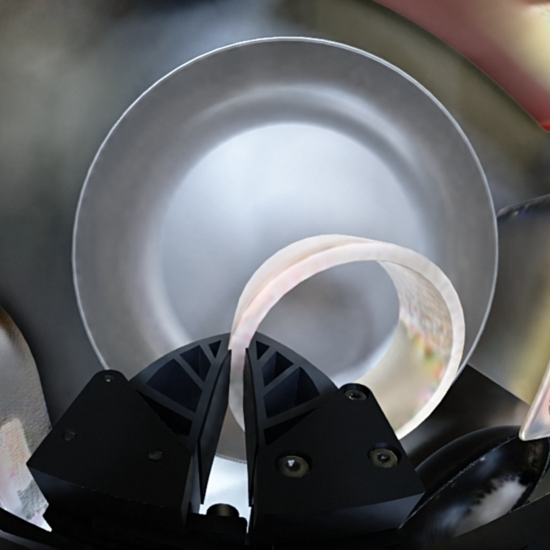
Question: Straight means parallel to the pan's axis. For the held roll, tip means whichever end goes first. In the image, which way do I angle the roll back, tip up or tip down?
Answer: Tip down

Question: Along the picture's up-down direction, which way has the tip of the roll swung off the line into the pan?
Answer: Upward

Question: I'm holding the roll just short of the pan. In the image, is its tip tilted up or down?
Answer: Up

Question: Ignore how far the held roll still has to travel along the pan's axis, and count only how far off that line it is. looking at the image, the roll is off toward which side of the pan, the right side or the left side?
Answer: the right side

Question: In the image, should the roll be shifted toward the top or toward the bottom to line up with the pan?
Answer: Toward the top
